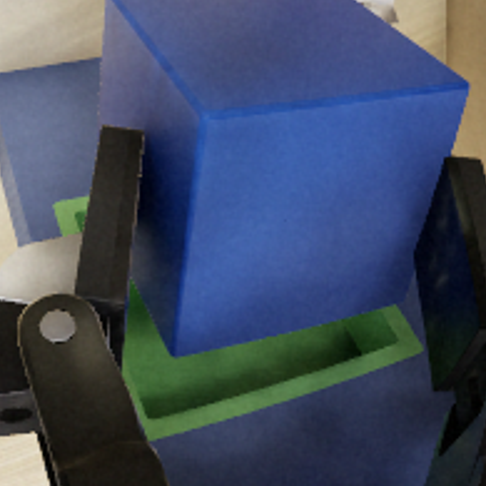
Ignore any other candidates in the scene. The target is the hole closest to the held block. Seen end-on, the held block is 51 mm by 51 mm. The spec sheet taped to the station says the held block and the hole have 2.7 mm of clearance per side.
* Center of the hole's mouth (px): x=230, y=278
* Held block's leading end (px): x=242, y=252
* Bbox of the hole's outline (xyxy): [73, 166, 400, 421]
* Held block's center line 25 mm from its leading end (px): x=259, y=153
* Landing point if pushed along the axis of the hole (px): x=236, y=279
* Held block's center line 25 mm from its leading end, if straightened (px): x=257, y=170
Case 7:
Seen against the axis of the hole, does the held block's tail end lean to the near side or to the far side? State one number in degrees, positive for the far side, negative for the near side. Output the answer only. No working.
12
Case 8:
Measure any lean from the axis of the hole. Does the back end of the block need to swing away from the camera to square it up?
No
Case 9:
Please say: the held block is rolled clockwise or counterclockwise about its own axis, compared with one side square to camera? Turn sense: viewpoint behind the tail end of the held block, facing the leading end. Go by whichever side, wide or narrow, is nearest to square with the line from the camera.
Counterclockwise
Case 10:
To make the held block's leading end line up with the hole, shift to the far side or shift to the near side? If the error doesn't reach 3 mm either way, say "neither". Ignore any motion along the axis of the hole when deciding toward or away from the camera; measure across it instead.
neither
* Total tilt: 12°
